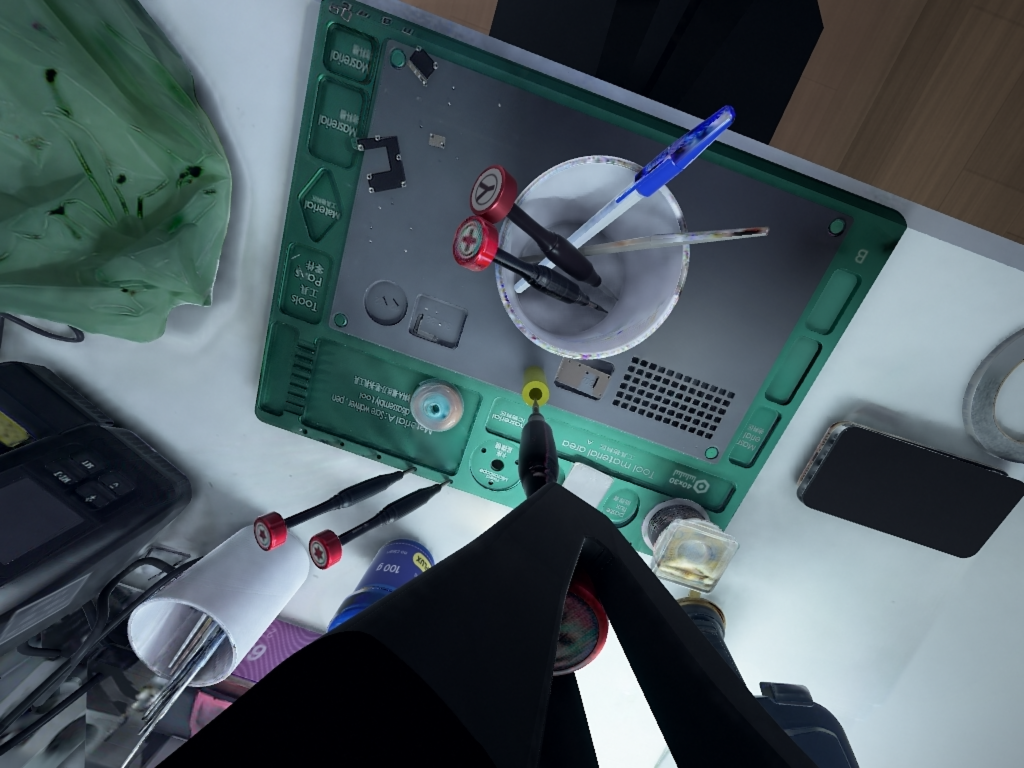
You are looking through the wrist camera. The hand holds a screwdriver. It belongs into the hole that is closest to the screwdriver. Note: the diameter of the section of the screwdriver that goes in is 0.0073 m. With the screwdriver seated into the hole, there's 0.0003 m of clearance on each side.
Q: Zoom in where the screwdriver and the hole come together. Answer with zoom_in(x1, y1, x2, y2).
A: zoom_in(470, 340, 570, 440)
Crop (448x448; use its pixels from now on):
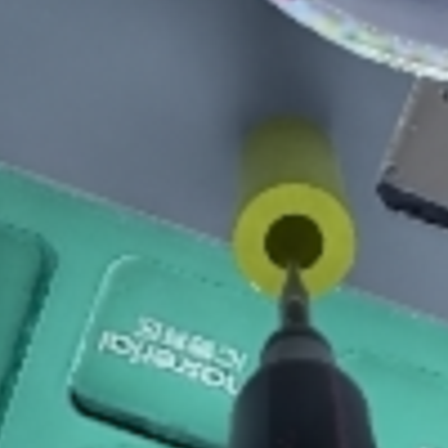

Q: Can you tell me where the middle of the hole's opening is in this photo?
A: [294, 243]

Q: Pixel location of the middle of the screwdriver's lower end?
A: [292, 263]

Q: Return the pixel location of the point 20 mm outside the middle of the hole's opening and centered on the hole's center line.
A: [297, 286]

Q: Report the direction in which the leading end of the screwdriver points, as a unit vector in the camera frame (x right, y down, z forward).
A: [0.06, -0.22, 0.97]

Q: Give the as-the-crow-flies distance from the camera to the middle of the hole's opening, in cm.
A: 19.0 cm

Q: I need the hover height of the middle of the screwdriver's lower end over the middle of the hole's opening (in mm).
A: 15.7

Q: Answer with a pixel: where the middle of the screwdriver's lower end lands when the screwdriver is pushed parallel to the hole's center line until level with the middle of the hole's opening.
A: [290, 230]

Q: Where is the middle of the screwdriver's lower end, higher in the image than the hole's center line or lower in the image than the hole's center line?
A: Higher

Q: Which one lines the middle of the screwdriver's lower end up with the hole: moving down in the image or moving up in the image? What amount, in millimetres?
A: 1.7 mm down

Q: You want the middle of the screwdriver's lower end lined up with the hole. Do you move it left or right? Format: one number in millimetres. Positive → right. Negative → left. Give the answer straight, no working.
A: 0.5

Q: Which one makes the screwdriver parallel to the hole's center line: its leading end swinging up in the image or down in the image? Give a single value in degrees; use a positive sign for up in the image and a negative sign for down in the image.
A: 1
